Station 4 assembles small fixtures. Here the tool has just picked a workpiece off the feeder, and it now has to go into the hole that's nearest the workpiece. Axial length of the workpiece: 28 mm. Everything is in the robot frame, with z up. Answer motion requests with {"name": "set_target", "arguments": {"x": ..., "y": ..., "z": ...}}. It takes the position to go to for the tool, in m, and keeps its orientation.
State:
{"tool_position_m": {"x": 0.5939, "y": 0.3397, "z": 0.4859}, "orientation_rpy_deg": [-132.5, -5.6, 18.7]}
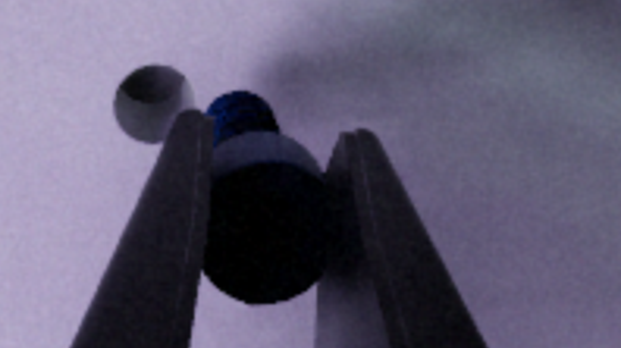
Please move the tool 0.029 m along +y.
{"name": "set_target", "arguments": {"x": 0.5939, "y": 0.3687, "z": 0.4859}}
